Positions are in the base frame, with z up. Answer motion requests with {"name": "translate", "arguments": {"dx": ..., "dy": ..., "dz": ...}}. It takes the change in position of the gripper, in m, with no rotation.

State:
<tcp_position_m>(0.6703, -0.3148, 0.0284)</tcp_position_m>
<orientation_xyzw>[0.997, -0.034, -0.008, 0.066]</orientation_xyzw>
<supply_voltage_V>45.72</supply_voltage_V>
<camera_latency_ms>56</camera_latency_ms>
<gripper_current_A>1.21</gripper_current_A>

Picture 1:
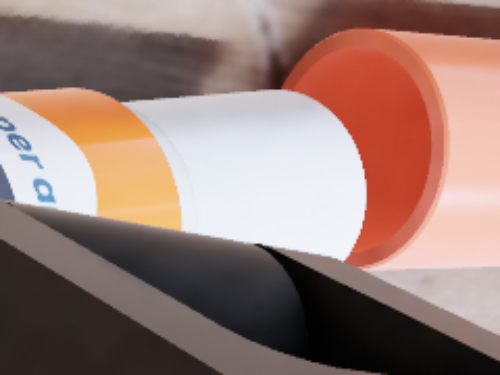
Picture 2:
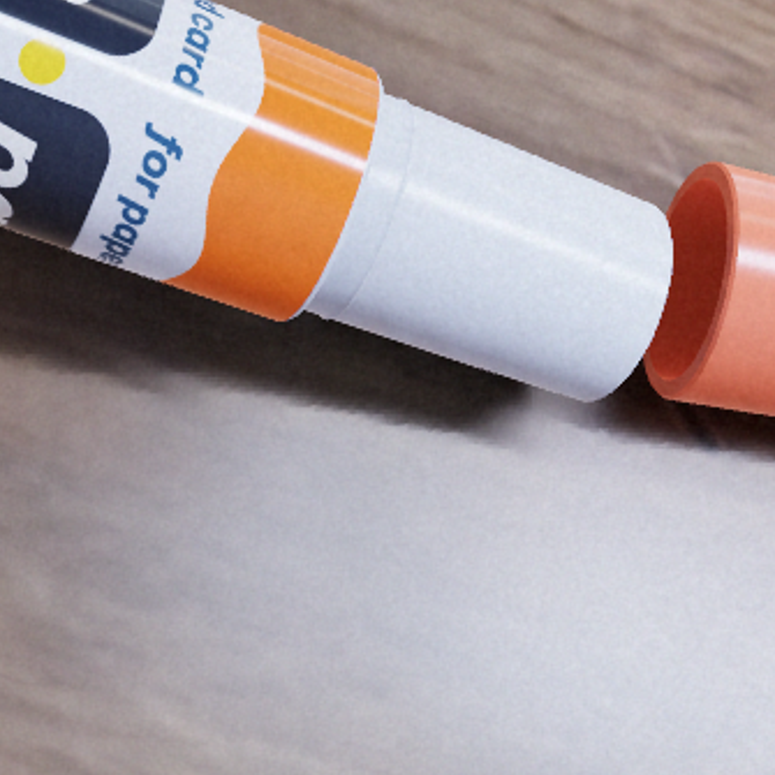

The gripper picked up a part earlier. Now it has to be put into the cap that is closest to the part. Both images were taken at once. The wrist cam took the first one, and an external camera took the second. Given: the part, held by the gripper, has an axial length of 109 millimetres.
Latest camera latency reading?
56 ms
